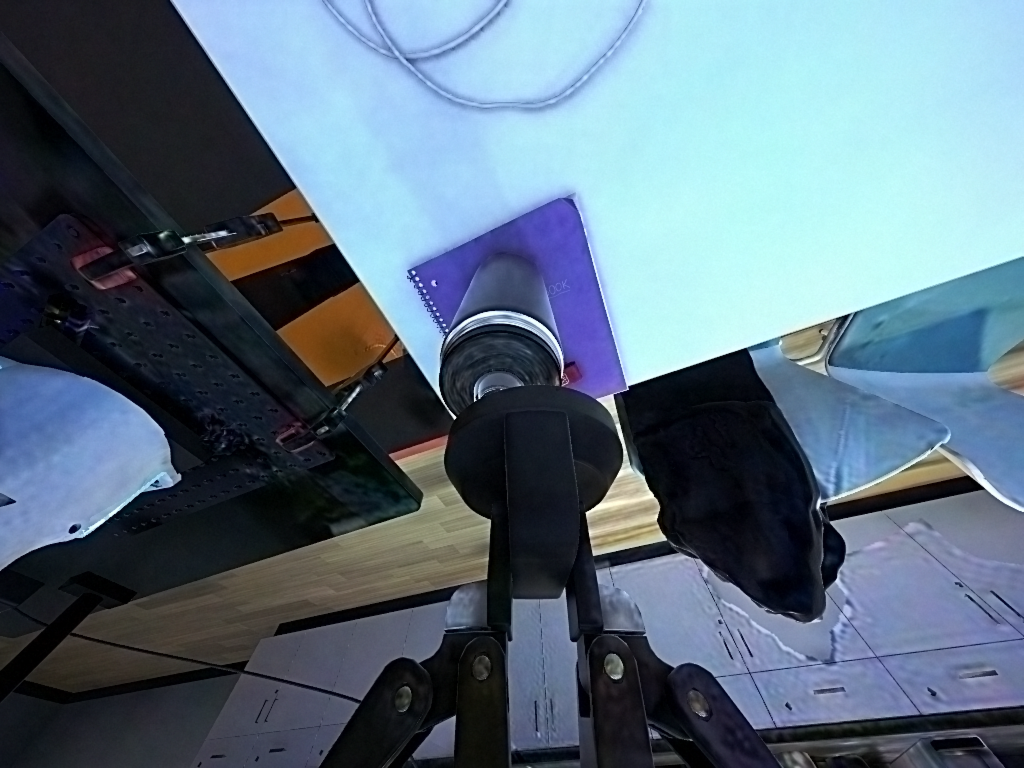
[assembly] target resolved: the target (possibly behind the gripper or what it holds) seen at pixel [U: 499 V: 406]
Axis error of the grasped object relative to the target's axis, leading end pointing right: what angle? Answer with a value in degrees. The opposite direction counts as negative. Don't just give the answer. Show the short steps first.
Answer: Leading end at (531, 444)
50 mm back along its center line: (539, 563)
If it were straight, that would be at (537, 552)
The difference has a component of 3.3 px right
At about 2.99 px/mm, that's 3.3 / 2.99 = 1.1 mm
Its tail end leans asin(1.1 / 50) = 1° that way, so its leading end points left
Answer: -1

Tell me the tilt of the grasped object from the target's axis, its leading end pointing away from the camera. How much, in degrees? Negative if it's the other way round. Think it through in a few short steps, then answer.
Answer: Leading end at (531, 444)
50 mm back along its center line: (539, 563)
If it were straight, that would be at (537, 552)
The difference has a component of 13.6 px farther from the camera
At about 1.62 px/mm, that's 13.6 / 1.62 = 8.4 mm
Its tail end leans asin(8.4 / 50) = 10° that way, so its leading end points closer to the camera
Answer: -10

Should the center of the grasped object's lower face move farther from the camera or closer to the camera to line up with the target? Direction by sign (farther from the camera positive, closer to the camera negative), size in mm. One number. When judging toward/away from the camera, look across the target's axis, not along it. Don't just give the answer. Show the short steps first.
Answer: Leading end at (531, 444), target at (499, 406)
Gap along the axis ≈ 33.9 mm
Pushed straight on, it lands at (529, 401)
Its miss has a component of 5.4 px closer to the camera
Scale that way ≈ 1.45 px/mm
Offset = 5.4 / 1.45 = 3.7 mm
Answer: 3.7

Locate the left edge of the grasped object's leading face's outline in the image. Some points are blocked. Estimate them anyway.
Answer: (447, 445)
